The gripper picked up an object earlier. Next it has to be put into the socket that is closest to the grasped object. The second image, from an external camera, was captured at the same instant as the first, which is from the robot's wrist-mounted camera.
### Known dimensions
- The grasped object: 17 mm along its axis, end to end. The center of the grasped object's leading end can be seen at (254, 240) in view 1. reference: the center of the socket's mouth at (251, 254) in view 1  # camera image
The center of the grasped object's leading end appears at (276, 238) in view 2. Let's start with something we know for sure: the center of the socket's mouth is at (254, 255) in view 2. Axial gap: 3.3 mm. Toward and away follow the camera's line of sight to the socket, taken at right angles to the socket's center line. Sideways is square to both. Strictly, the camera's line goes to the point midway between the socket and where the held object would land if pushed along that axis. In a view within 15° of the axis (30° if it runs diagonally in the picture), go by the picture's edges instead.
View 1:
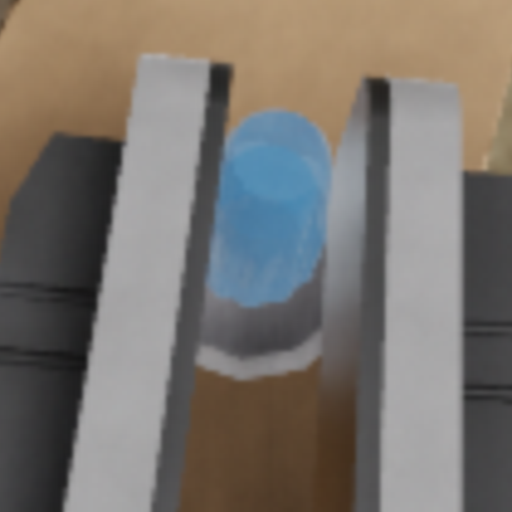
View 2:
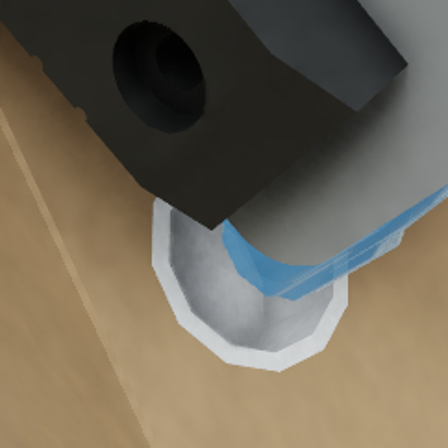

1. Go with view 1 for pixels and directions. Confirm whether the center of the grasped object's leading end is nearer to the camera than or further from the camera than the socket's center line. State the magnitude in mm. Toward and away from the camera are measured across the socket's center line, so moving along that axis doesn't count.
nearer, 0.3 mm
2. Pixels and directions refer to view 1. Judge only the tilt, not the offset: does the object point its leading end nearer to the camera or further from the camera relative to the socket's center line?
further
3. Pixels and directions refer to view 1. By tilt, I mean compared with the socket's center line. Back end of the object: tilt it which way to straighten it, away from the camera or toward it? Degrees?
Away from the camera, 4°
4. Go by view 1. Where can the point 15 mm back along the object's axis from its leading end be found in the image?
(275, 165)
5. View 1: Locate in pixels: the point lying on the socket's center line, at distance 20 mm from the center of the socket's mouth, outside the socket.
(282, 141)
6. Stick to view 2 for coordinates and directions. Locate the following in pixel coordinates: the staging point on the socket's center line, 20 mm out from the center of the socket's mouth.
(430, 154)
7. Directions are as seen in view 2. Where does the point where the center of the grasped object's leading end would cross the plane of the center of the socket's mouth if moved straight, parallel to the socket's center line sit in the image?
(253, 252)
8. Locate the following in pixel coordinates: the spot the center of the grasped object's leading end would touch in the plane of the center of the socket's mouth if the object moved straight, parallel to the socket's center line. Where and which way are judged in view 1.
(250, 257)
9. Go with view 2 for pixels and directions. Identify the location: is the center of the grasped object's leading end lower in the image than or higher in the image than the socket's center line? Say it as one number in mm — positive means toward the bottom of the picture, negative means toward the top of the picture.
-0.3
